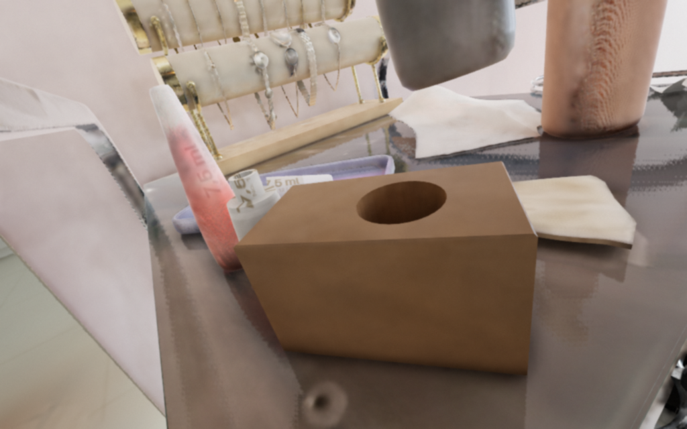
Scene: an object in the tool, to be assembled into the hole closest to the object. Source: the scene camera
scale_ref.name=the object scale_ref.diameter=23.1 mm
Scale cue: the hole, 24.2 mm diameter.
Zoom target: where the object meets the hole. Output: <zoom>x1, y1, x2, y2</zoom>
<zoom>287, 0, 687, 400</zoom>
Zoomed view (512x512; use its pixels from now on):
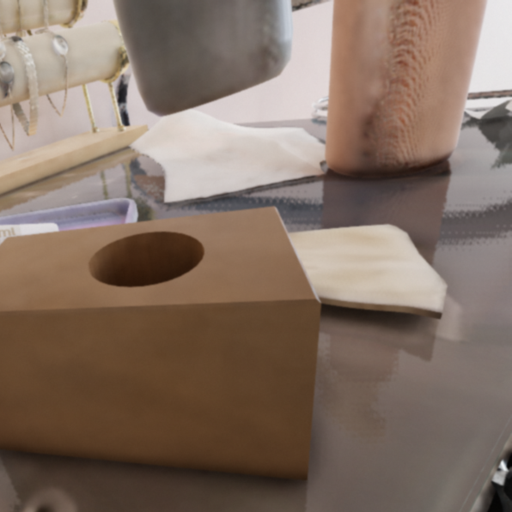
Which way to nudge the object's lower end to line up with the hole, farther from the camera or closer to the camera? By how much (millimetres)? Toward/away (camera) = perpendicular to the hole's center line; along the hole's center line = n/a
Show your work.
Bottom at [216, 96], hole at [144, 256]
Gap along the axis ≈ 28.4 mm
Pushed straight in, it lands at [224, 255]
Its miss has a component of 8.7 px closer to the camera
Scale that way ≈ 2.29 px/mm
Offset = 8.7 / 2.29 = 3.8 mm
So: farther, 3.8 mm
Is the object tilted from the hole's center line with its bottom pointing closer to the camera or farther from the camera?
closer
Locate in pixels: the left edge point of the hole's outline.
[88, 262]
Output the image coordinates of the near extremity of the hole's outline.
[141, 286]
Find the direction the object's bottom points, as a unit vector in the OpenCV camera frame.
[0.33, 0.87, 0.35]
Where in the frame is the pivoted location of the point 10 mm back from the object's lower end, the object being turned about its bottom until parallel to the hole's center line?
[211, 22]
